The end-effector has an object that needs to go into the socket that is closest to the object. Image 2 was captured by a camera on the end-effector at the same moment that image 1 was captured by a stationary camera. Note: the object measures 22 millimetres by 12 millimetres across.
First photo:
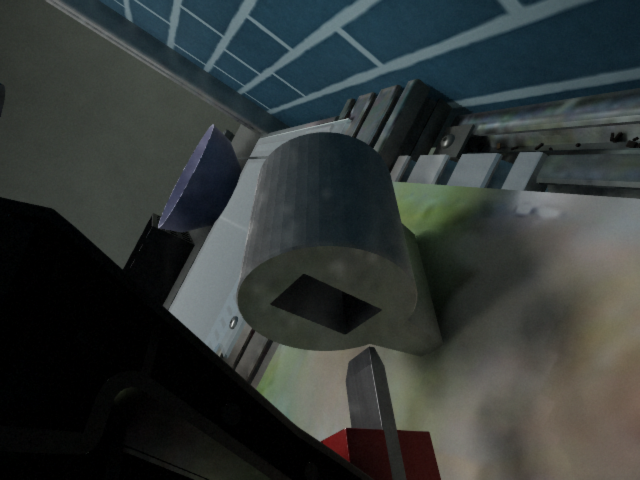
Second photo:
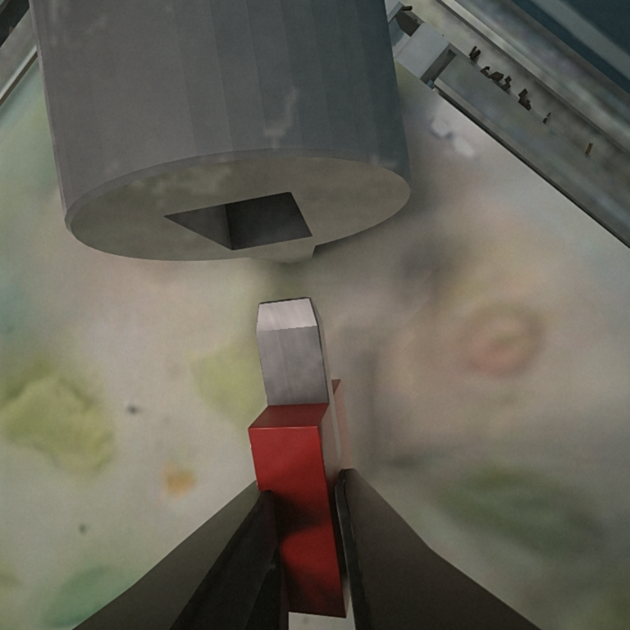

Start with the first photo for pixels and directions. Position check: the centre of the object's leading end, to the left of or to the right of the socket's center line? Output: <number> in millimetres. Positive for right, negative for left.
8

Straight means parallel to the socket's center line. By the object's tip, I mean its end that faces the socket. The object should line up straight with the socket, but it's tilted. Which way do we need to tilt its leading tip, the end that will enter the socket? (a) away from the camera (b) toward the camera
a

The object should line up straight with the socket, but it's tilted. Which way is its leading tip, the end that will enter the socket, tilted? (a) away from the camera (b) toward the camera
b

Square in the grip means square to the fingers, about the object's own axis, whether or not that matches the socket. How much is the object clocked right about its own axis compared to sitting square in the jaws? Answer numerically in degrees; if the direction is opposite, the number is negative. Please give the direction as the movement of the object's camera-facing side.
-13

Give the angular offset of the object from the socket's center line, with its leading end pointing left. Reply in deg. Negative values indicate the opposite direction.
4

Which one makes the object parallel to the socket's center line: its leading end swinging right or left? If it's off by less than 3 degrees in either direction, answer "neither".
Right

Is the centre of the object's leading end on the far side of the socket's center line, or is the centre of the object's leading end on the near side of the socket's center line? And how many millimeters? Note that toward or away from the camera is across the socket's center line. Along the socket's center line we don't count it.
5 mm to the far side

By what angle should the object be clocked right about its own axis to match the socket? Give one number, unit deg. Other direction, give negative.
9

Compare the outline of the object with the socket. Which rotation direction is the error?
Counterclockwise
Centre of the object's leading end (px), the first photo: (361,354)
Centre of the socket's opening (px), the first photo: (326,307)
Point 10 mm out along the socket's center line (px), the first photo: (327,341)
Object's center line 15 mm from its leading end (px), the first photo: (371,417)
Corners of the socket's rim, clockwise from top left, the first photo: (269,304), (303,273), (382,309), (345,334)
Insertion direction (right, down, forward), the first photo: [-0.01, -0.71, 0.70]
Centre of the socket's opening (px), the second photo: (254,228)
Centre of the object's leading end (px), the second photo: (284,299)
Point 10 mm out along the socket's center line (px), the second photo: (264,293)
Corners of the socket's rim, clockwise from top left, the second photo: (161,215), (290,191), (312,236), (232,250)
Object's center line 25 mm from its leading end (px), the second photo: (304,429)
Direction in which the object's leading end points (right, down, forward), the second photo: [-0.14, -0.98, -0.13]
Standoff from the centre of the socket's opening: 11 mm
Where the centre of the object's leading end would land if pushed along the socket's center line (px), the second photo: (275,239)
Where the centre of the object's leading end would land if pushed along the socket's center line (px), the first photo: (357,317)

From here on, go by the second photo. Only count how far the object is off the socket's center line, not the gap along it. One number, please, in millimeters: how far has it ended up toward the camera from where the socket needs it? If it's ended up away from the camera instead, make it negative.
-9 mm
